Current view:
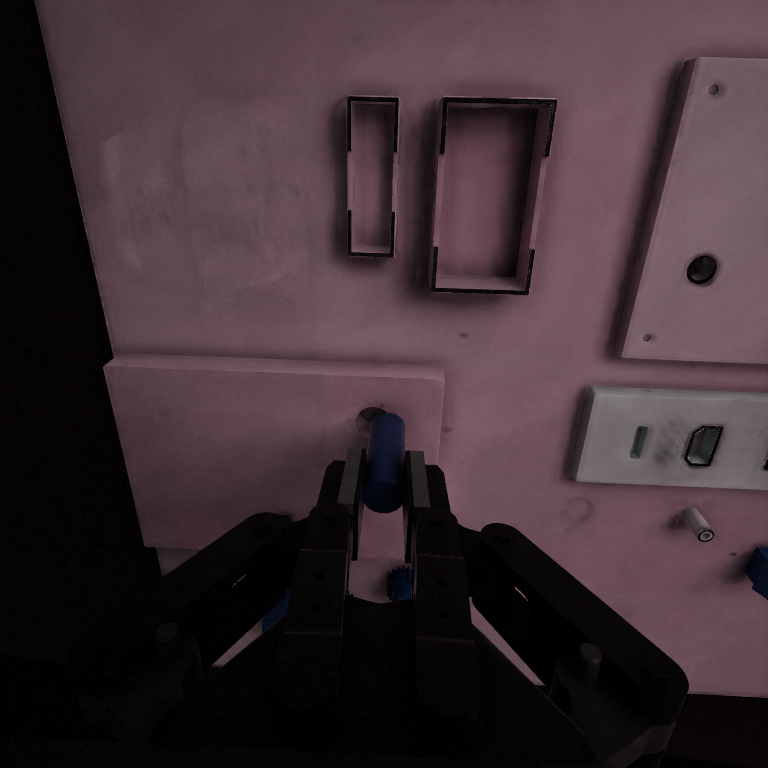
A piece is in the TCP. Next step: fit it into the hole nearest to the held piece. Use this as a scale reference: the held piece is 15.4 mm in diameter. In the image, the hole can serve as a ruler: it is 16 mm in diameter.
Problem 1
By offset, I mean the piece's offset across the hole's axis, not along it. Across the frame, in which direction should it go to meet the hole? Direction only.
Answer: left

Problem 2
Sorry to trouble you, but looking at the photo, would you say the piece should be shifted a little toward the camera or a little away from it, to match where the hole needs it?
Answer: away

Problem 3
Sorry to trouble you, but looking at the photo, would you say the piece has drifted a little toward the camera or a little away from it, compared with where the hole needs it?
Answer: toward

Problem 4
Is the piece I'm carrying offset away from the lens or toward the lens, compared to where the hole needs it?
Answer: It's offset toward the lens.
